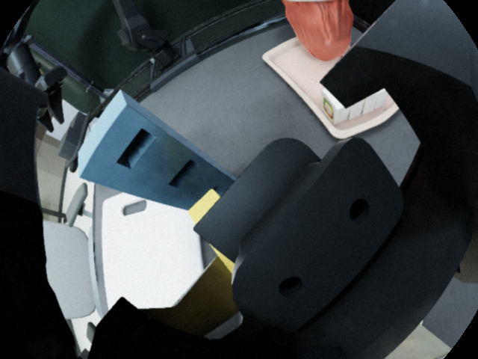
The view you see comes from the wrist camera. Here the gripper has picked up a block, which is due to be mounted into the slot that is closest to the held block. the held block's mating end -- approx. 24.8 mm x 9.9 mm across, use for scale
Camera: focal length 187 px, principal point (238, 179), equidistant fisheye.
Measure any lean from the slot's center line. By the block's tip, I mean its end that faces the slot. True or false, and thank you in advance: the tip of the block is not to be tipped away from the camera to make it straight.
True

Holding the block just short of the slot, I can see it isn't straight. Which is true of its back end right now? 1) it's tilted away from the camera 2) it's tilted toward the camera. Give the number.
2

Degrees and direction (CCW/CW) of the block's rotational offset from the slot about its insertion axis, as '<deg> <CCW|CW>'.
10 CW

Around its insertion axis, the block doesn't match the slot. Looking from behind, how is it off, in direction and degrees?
Clockwise by 10°

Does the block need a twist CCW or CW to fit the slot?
It needs a 10° twist CCW.
